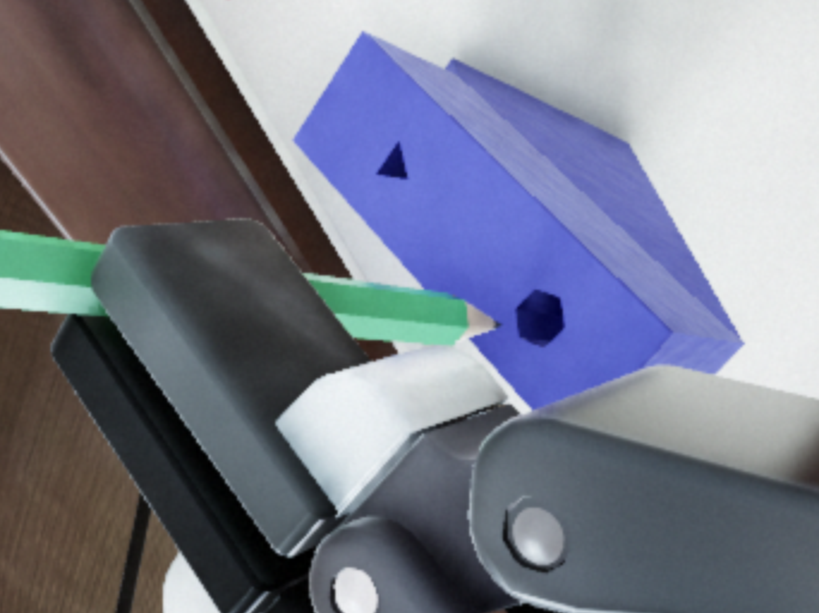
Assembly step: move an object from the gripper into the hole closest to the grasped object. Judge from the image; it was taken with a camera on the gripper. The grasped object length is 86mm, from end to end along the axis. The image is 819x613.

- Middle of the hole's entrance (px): [539, 318]
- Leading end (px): [500, 325]
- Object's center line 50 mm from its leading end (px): [221, 294]
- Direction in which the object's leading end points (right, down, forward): [0.70, 0.05, 0.71]
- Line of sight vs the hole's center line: 29.9°
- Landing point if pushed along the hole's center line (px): [505, 325]
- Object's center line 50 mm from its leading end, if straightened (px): [263, 294]
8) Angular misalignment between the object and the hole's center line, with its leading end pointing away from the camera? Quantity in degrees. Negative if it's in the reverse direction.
-8.4
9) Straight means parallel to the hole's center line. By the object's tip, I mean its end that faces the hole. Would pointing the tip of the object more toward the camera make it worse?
Yes
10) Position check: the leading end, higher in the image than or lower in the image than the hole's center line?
Lower
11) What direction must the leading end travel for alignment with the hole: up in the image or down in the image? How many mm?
Up, 1.8 mm
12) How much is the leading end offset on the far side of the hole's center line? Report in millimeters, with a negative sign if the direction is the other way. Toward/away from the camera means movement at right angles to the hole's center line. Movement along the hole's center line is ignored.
+5.7
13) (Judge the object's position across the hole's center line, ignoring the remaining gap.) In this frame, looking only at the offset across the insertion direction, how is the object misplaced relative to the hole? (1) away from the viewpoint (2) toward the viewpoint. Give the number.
1
